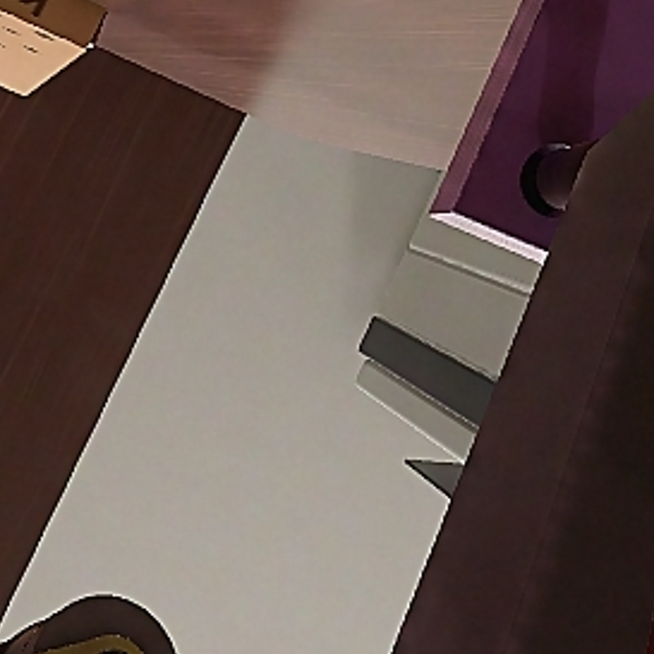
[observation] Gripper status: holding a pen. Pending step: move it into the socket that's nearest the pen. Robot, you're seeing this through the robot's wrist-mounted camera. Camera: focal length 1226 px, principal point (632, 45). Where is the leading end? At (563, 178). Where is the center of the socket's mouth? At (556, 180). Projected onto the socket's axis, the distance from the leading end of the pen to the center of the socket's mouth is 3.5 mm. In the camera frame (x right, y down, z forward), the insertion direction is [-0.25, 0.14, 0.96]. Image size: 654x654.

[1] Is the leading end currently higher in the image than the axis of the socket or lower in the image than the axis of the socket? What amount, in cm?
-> Higher, 0.01 cm
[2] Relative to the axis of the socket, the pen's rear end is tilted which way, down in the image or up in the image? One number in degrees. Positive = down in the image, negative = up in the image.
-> 0
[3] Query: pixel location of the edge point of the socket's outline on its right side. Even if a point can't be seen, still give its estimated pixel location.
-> (593, 181)
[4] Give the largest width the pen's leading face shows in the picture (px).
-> 62 px
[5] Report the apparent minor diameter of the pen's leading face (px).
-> 58 px
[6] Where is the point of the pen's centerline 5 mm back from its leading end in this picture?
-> (574, 177)
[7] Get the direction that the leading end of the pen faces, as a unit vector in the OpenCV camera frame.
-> [-0.34, 0.15, 0.93]
